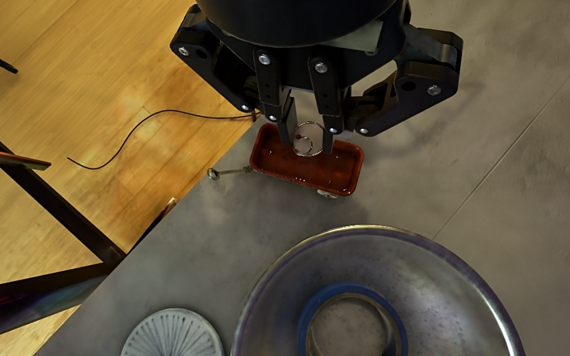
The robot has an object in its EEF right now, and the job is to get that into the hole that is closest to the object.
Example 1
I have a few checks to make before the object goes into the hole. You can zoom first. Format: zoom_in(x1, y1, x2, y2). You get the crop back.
zoom_in(210, 10, 430, 230)
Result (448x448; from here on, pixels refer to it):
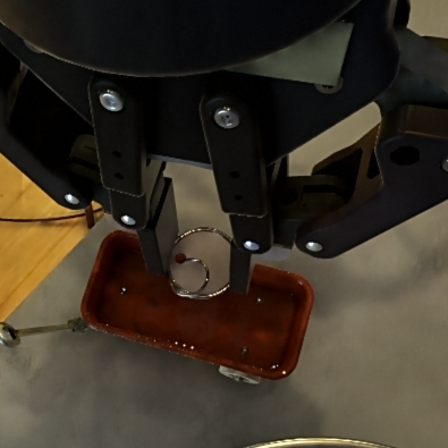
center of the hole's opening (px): (195,301)
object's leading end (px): (200,264)
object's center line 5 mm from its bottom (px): (200,259)
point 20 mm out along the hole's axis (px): (196,289)
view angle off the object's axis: 26°
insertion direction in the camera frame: [0.07, 0.17, 0.98]

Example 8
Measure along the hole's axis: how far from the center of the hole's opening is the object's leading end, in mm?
Hard to tell from nearly end-on: roughly 7 to 32 mm. A look from the side would help.
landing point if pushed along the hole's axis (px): (199,284)

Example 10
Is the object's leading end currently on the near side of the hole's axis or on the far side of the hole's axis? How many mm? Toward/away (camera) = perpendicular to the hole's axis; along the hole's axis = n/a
far side, 7.9 mm

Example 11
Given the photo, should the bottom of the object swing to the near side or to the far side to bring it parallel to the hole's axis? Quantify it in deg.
far side, 7°

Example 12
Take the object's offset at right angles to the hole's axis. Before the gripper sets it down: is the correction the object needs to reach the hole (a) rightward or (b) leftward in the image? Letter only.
b

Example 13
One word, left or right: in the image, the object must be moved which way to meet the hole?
left
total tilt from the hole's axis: 8°
